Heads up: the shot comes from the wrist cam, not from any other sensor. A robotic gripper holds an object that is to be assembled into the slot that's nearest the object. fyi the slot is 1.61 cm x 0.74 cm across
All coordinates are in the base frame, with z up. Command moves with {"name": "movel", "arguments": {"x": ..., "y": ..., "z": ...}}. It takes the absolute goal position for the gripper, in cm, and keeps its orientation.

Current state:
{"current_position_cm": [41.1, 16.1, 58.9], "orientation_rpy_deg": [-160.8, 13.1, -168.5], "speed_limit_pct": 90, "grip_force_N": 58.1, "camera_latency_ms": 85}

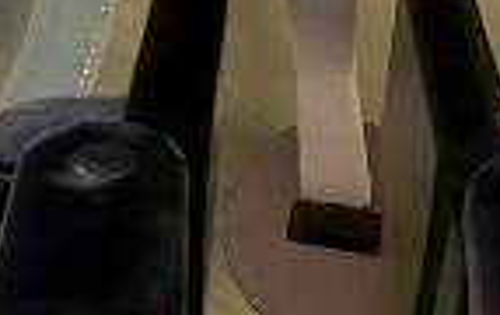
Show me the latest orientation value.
[-160.8, 13.1, -168.5]

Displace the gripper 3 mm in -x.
{"name": "movel", "arguments": {"x": 40.8, "y": 16.1, "z": 58.9}}
